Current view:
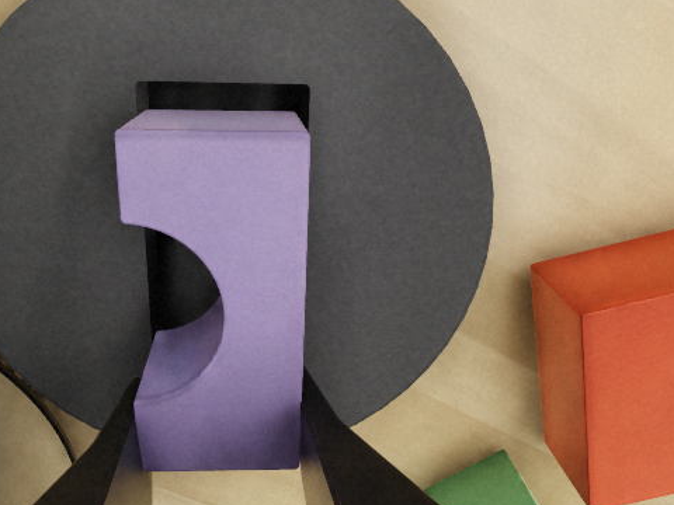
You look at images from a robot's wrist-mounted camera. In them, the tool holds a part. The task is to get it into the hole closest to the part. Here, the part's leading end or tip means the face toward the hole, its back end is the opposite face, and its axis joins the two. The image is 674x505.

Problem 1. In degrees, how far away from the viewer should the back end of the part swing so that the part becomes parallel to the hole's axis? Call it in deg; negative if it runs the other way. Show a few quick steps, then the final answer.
If it were straight, the part would be seen about 23° from end-on
It's seen about 18° from end-on
Its back end leans 23 - 18 = 5° toward the viewer, so its leading end points away from the viewer
So: +5
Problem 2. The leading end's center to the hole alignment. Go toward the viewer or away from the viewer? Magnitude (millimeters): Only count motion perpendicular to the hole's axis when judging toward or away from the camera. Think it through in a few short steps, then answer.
Leading end at [222, 261], hole at [224, 242]
Gap along the axis ≈ 4.5 mm
Pushed straight in, it lands at [223, 255]
Its miss has a component of 12.9 px away from the viewer
Scale that way ≈ 3.58 px/mm
Offset = 12.9 / 3.58 = 3.6 mm
So: toward, 3.6 mm
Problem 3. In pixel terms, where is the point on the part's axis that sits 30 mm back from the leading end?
[218, 305]
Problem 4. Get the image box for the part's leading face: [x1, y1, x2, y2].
[143, 109, 297, 390]
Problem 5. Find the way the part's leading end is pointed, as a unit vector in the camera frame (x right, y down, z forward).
[-0.05, -0.36, 0.93]
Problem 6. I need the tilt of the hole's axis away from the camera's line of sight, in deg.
21°
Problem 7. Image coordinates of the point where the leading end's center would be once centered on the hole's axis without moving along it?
[224, 248]
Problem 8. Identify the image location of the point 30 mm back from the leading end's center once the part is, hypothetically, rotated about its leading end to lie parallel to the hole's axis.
[220, 315]
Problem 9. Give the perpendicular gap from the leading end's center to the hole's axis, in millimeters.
3.6 mm
